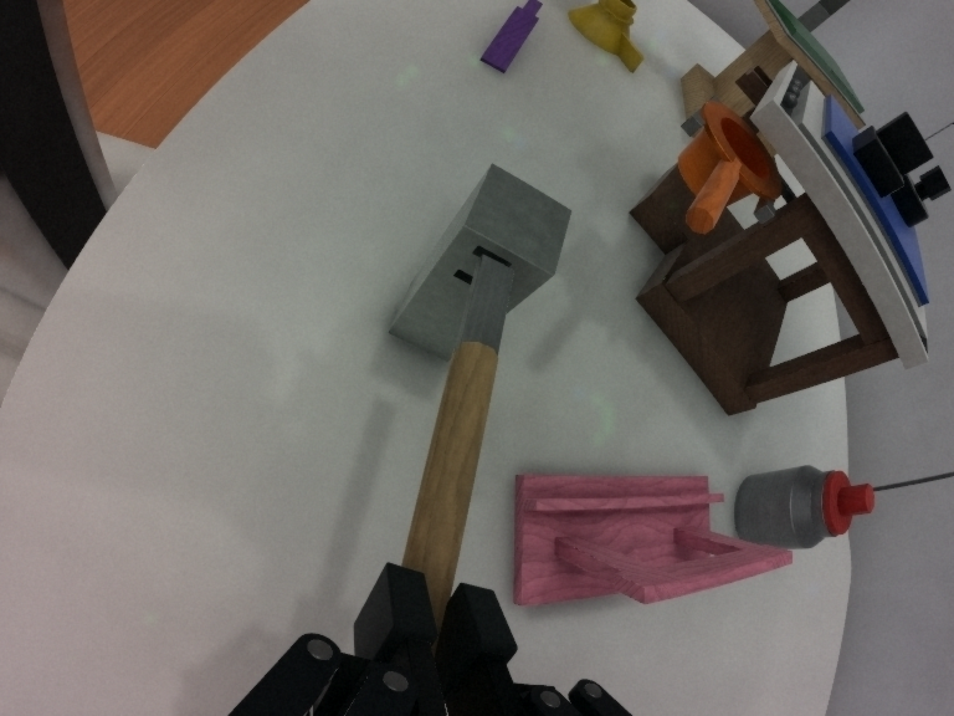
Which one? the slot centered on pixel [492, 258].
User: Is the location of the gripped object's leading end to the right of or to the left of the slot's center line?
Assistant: right

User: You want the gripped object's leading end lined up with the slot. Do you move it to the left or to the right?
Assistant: left

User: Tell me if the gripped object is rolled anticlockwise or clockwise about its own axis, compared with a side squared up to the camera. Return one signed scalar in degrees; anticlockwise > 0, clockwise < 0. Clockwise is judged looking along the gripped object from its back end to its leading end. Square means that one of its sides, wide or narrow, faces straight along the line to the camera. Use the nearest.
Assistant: -21.8

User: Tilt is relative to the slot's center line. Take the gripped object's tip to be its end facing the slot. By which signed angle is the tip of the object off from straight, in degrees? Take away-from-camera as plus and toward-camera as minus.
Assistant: +4.9°

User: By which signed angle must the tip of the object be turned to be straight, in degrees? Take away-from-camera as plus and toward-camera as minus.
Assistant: -4.9°

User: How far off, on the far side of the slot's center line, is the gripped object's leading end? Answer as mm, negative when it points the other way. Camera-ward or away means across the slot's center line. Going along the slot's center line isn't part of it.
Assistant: -7.2

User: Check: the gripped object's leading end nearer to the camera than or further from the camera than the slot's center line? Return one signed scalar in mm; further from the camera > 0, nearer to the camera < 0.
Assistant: -7.2

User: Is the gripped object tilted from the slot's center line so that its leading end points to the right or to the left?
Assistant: left

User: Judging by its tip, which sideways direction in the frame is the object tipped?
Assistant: Left
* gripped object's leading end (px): [496, 264]
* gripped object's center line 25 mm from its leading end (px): [478, 342]
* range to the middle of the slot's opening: 13.8 cm
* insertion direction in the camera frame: [0.30, -0.86, 0.42]
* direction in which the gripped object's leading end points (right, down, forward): [0.19, -0.85, 0.49]
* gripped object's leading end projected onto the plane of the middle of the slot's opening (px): [502, 246]
